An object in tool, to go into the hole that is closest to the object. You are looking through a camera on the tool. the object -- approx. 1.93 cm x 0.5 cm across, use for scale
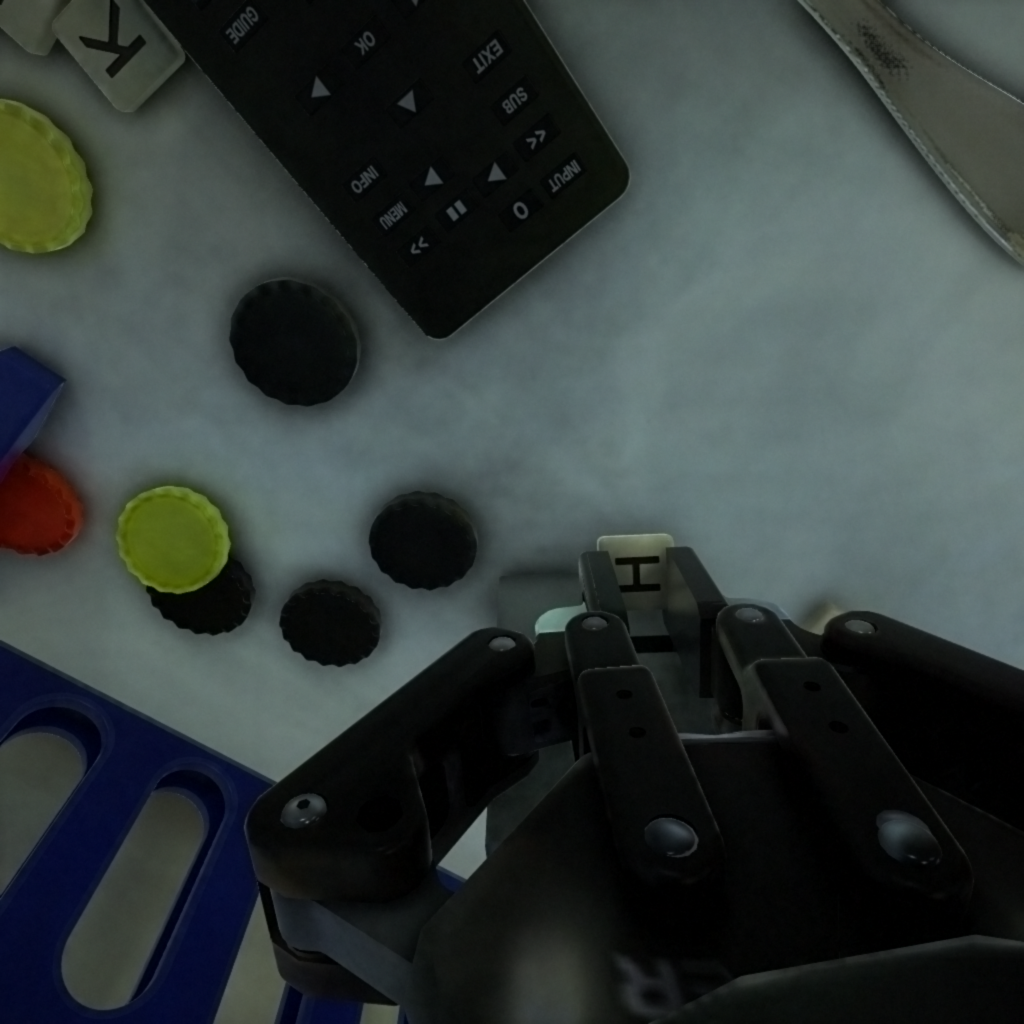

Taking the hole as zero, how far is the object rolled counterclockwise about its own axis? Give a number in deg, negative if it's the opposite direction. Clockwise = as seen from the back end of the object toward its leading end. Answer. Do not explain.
2
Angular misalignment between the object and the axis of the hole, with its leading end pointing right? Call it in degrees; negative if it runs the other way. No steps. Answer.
4
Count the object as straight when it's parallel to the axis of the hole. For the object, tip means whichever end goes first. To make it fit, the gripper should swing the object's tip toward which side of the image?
Left
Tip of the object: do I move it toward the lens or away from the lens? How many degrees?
Away from the lens, 26°
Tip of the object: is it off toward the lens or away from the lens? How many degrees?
Toward the lens, 26°
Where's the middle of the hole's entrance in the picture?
(637, 644)
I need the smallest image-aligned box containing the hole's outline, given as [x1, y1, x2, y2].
[597, 635, 678, 654]
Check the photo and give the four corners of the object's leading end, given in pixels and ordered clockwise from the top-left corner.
(599, 609), (672, 606), (676, 609), (601, 612)
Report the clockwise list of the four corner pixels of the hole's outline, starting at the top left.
(597, 638), (673, 635), (678, 651), (599, 654)
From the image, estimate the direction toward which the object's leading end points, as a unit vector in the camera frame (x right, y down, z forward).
[0.04, 1.00, 0.04]
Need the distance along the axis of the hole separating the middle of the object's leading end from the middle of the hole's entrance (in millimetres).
12.0 mm
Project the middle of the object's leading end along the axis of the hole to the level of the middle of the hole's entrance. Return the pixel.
(635, 645)
